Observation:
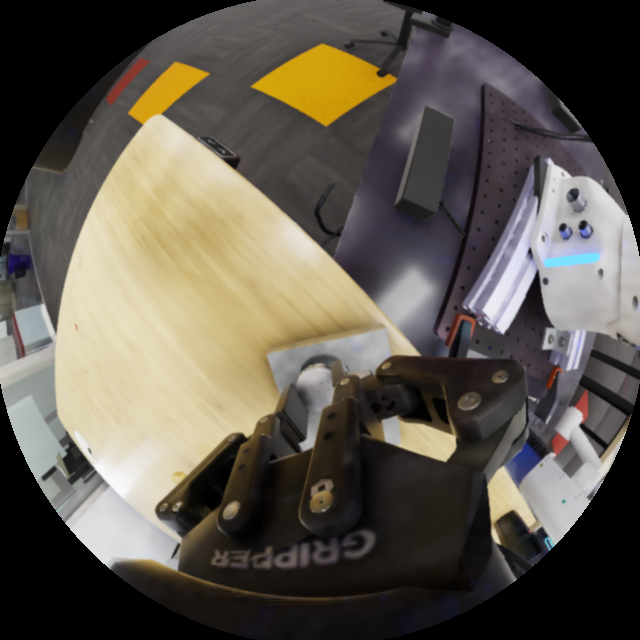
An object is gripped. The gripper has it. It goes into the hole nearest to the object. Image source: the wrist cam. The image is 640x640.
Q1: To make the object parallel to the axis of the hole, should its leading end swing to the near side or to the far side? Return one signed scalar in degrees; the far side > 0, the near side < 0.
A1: -8

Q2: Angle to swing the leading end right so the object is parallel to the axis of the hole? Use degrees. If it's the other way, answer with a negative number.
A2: 0

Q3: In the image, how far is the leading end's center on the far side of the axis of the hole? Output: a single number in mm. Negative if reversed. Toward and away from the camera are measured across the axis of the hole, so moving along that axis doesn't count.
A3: 0

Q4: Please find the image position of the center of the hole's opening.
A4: (324, 378)

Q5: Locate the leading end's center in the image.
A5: (320, 385)

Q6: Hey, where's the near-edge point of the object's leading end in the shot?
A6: (323, 363)

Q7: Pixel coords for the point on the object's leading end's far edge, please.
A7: (317, 406)

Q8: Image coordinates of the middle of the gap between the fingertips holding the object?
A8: (318, 384)

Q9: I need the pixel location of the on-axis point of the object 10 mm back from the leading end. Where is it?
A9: (319, 391)

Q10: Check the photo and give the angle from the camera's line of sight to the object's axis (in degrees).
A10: 20

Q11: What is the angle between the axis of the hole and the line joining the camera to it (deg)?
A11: 26

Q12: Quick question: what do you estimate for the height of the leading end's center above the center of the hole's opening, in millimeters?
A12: 12

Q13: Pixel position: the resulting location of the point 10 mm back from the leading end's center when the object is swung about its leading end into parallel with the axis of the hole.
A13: (319, 393)

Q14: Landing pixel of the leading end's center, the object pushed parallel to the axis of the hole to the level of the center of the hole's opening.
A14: (321, 378)

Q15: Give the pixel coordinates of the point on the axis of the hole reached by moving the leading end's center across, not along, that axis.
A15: (323, 386)
